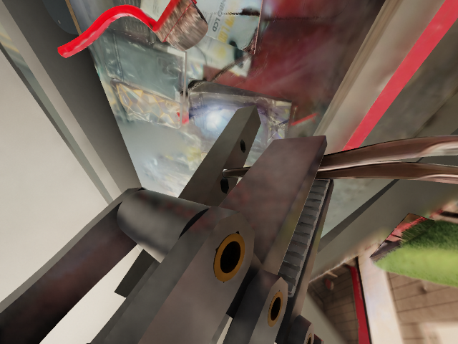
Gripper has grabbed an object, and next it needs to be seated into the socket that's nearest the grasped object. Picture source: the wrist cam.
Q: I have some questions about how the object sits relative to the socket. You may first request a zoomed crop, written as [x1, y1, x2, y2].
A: [180, 120, 280, 220]
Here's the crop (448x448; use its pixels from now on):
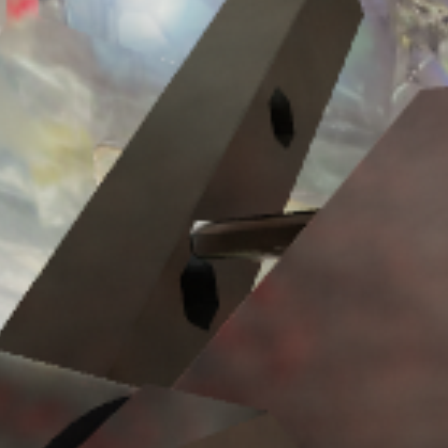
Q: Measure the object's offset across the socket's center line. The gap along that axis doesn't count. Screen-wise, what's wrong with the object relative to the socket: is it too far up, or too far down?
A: It's too far up on the screen.
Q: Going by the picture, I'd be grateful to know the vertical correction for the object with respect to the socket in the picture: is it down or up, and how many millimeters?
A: Down, 7 mm
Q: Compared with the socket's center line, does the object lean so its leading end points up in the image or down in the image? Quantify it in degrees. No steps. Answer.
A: up, 1°
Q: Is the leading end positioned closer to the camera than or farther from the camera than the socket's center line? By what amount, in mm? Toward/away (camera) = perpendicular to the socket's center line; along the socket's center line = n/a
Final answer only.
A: closer, 2 mm
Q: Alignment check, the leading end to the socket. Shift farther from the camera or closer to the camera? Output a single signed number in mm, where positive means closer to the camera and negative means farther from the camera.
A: -2
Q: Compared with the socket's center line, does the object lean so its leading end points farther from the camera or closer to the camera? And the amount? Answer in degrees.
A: farther, 5°
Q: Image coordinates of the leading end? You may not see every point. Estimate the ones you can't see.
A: (198, 240)
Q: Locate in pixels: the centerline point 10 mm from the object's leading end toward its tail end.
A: (262, 237)
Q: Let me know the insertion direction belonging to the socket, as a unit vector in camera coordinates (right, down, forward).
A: [-0.88, 0.06, 0.47]
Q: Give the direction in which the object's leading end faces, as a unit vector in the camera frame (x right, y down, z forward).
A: [-0.83, 0.05, 0.55]
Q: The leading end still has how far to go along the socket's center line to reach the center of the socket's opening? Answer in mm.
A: 2 mm
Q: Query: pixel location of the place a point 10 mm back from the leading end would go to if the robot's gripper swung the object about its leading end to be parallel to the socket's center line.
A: (265, 236)
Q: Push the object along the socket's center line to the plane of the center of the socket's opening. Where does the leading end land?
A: (188, 241)
